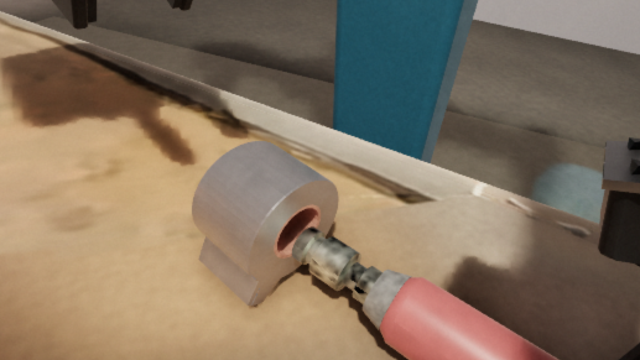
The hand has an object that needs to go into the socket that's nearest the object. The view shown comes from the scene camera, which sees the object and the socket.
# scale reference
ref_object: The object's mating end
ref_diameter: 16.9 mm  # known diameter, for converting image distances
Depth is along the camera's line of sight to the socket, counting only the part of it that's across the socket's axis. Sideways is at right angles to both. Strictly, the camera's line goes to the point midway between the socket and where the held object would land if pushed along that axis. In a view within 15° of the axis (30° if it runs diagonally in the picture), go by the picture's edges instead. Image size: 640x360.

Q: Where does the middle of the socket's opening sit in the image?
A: x=298, y=231
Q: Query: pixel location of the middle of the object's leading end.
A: x=302, y=241
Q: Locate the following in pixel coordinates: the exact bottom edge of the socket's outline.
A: x=280, y=254
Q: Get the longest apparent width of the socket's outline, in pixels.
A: 57 px
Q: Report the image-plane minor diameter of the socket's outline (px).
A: 27 px
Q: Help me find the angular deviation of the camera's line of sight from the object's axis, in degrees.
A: 65 deg
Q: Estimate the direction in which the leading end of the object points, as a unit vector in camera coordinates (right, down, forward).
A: [-0.83, -0.46, 0.32]
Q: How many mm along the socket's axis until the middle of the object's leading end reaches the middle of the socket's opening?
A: 2 mm
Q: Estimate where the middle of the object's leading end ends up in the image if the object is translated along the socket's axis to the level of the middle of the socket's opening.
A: x=299, y=238
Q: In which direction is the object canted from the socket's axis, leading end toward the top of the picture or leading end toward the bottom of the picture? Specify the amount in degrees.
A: Down, 3 deg
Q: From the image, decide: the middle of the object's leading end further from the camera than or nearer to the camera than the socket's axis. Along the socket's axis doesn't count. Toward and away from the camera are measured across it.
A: Further
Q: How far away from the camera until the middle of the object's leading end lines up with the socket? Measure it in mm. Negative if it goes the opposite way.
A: -4
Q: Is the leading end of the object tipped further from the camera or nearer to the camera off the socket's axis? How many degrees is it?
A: Nearer, 2 deg
